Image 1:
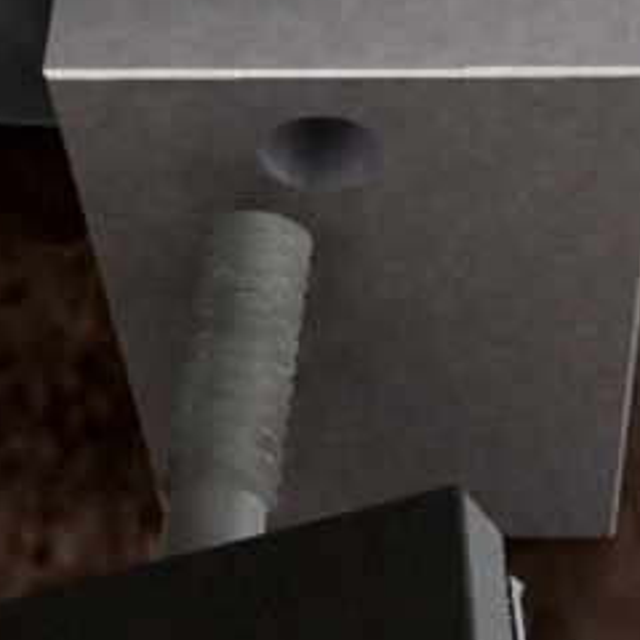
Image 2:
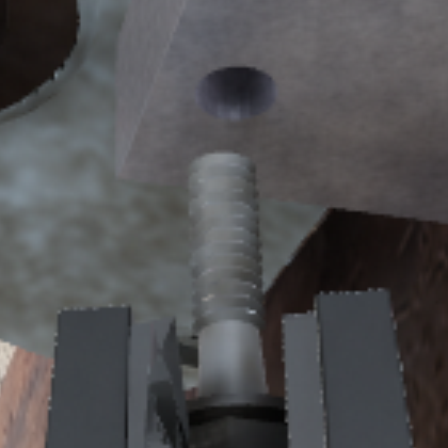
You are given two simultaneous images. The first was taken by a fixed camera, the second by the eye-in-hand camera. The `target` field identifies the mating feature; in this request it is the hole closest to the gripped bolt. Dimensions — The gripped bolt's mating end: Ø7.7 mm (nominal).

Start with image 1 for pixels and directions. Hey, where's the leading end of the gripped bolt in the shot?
(257, 240)
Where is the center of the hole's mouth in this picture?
(323, 154)
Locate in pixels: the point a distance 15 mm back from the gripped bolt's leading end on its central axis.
(228, 433)
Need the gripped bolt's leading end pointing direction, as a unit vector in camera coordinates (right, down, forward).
[0.09, -0.79, 0.61]
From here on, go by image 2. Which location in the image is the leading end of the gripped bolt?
(221, 171)
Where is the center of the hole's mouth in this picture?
(236, 93)
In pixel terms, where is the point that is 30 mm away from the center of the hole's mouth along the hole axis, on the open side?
(249, 324)
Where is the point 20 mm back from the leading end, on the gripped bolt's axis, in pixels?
(229, 333)
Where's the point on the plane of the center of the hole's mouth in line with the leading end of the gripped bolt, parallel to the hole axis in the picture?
(218, 116)
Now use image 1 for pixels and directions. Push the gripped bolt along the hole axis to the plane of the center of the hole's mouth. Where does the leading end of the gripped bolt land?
(264, 148)
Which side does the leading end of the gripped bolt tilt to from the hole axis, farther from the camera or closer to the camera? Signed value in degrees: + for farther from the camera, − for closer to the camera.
-2
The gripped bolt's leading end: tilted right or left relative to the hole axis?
right
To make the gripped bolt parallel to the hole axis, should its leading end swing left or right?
left
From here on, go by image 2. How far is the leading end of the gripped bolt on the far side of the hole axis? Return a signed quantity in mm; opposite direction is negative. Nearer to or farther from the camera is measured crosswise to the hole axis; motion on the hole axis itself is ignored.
4
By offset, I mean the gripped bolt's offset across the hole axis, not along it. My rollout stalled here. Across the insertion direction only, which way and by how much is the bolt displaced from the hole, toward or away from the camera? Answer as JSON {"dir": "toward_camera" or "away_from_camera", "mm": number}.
{"dir": "away_from_camera", "mm": 4}
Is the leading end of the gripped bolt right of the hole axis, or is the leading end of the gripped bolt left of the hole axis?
left
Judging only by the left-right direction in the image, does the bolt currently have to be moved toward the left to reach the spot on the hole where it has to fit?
No
